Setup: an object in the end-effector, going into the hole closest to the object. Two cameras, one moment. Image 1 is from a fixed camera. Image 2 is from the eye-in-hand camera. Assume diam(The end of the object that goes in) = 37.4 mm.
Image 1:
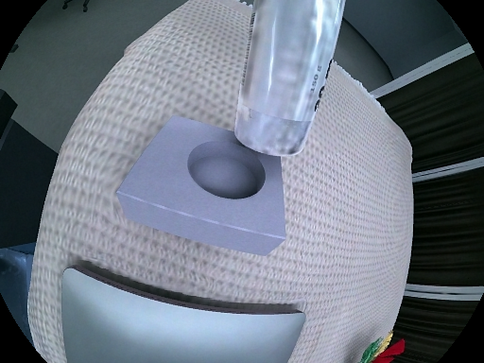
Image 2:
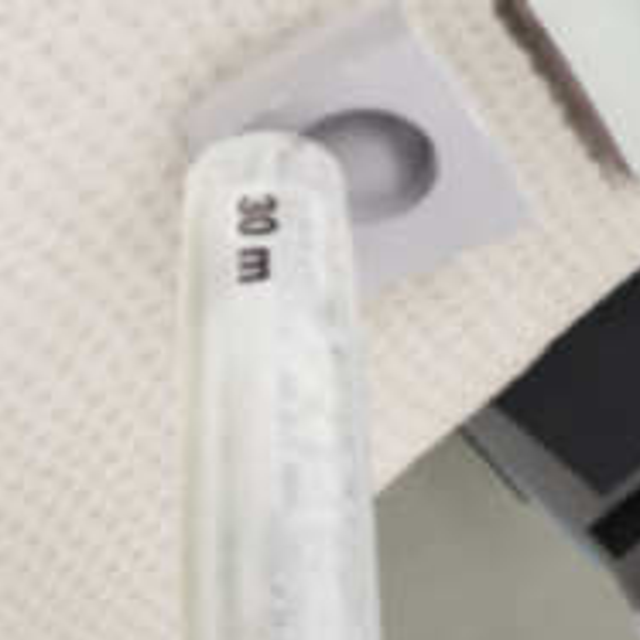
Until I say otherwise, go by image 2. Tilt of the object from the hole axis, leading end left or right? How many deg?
2° right
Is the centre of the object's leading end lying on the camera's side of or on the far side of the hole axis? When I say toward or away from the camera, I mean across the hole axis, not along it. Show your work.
Image 2: leading end at (264, 181), hole at (362, 169)
Image 1: leading end at (269, 139), hole at (227, 165)
Let g be the gap along the axis, d the offset away from image 2's camera, and s the offset to the right in image 2
s ≈ -23.7 mm
In image 2 it looks -1.3 mm out along the axis: 0.55 g + 0.83 d + 0.08 s = -1.3
In image 1 it looks 15.7 mm across the axis (right is positive): -0.91 d - 0.43 s = 15.7
Solving: g = 10.2 mm, d = -6.1 mm
Answer: camera's side
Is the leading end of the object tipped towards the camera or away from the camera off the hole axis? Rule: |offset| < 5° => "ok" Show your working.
If it were straight, the object would be seen about 33° from end-on
It's seen about 45° from end-on
Its back end leans 45 - 33 = 12° away from the camera, so its leading end points towards the camera
Answer: towards
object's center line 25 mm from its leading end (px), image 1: (280, 93)
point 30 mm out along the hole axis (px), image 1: (247, 110)
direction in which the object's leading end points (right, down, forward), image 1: [-0.15, 0.77, 0.62]
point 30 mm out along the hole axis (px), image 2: (375, 235)
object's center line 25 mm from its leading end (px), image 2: (266, 255)
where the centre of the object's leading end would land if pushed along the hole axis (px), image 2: (263, 160)
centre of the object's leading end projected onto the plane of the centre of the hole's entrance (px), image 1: (261, 153)
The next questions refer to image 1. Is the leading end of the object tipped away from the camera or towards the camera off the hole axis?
towards
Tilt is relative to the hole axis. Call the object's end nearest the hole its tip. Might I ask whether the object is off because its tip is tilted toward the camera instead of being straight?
Yes
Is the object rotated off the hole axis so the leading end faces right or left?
right
